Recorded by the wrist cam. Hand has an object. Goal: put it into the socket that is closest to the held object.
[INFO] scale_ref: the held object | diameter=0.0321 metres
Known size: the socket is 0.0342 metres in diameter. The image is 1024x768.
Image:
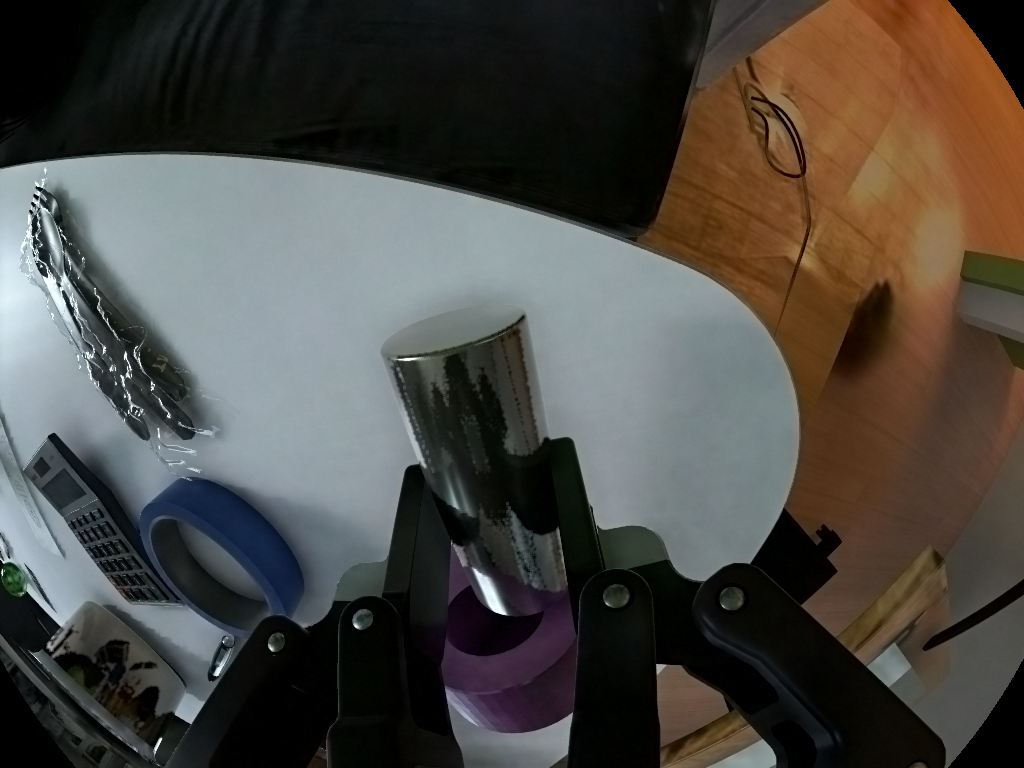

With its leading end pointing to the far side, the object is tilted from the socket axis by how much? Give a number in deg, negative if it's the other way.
7
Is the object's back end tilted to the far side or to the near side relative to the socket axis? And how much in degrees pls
near side, 7°
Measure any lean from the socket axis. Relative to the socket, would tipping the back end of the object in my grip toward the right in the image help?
No
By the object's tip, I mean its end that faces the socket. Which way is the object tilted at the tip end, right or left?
Left
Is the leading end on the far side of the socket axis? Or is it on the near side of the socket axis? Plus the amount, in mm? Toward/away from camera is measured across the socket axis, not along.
far side, 3 mm
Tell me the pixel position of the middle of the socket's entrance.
[492, 612]
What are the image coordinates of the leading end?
[522, 575]
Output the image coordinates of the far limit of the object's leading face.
[506, 543]
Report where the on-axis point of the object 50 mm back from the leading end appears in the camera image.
[485, 449]
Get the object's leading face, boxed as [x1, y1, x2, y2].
[473, 538, 573, 617]
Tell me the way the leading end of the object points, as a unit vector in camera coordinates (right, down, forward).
[0.20, 0.89, 0.41]
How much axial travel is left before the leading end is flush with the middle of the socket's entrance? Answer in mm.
7 mm
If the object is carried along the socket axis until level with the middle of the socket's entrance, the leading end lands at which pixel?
[528, 590]
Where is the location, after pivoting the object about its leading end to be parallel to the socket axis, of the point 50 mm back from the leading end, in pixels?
[469, 442]
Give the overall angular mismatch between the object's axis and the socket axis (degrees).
8°
